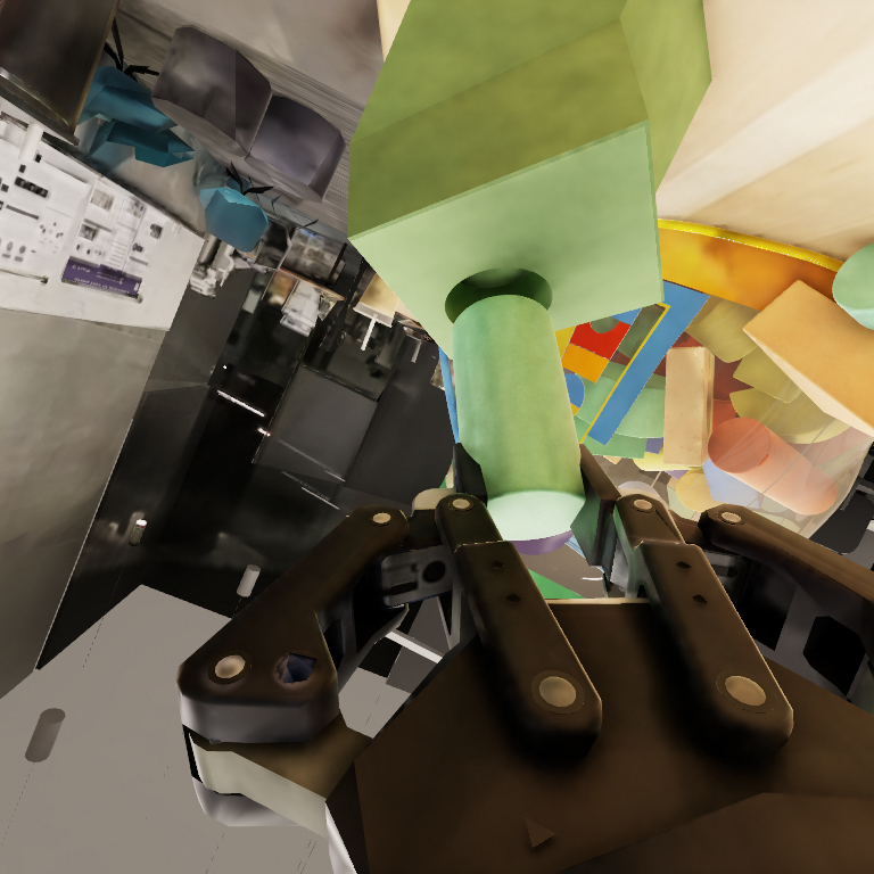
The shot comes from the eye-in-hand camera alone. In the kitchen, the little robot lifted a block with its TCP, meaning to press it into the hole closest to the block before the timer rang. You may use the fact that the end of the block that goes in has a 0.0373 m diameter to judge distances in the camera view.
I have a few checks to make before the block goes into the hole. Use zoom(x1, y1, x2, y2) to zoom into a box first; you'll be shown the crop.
zoom(230, 230, 700, 700)
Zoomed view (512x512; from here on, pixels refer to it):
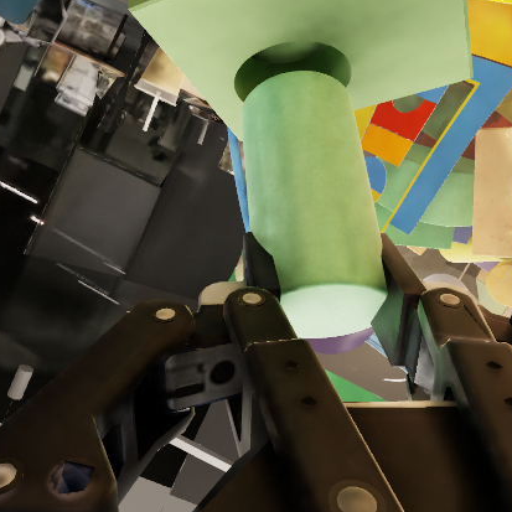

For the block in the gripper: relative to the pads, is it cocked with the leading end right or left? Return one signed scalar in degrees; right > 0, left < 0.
-1.0

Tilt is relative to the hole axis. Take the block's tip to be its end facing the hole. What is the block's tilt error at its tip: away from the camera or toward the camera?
The tip is off by 9.2° away from the camera.

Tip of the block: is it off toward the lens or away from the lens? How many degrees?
Away from the lens, 9.2°

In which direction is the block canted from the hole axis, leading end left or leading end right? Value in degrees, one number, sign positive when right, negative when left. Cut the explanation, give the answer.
-0.7
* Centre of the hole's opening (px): (292, 81)
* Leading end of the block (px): (295, 111)
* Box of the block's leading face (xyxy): [240, 68, 351, 146]
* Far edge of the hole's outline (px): (295, 113)
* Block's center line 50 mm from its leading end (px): (312, 239)
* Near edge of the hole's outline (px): (287, 41)
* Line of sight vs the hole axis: 53.8°
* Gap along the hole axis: 11.7 mm
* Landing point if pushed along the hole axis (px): (292, 82)
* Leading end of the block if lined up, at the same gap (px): (295, 109)
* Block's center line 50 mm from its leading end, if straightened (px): (311, 251)
